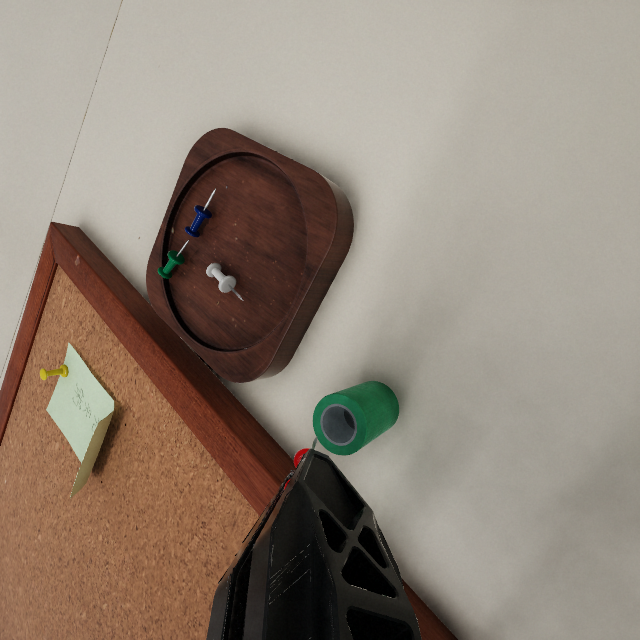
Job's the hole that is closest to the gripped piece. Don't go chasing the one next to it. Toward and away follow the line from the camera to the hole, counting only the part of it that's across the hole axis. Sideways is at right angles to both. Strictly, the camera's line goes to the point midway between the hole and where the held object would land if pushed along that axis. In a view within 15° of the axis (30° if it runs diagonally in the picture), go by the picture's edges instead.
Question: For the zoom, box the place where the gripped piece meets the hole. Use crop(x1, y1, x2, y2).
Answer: crop(280, 380, 380, 480)
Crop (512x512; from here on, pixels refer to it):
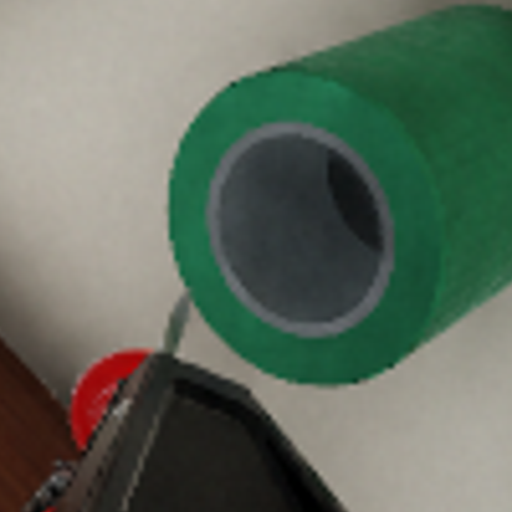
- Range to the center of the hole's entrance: 11.6 cm
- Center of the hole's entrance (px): (298, 228)
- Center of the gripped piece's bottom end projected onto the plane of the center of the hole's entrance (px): (224, 268)
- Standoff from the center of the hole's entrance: 4.0 mm
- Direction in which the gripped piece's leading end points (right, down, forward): [0.19, -0.29, 0.94]
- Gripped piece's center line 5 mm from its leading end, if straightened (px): (143, 309)
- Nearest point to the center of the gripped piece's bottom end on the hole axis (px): (264, 245)
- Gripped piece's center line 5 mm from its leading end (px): (172, 338)

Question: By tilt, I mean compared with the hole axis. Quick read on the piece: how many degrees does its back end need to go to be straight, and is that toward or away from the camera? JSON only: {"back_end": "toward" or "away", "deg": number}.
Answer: {"back_end": "away", "deg": 8}

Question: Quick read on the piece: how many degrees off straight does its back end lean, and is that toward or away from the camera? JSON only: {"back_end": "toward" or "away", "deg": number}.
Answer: {"back_end": "toward", "deg": 8}

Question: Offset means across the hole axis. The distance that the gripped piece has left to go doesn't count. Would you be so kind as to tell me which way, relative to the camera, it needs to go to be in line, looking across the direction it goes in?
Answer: Toward the camera

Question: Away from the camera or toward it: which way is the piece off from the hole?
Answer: away
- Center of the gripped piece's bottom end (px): (189, 286)
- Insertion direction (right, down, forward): [0.52, 0.00, 0.86]
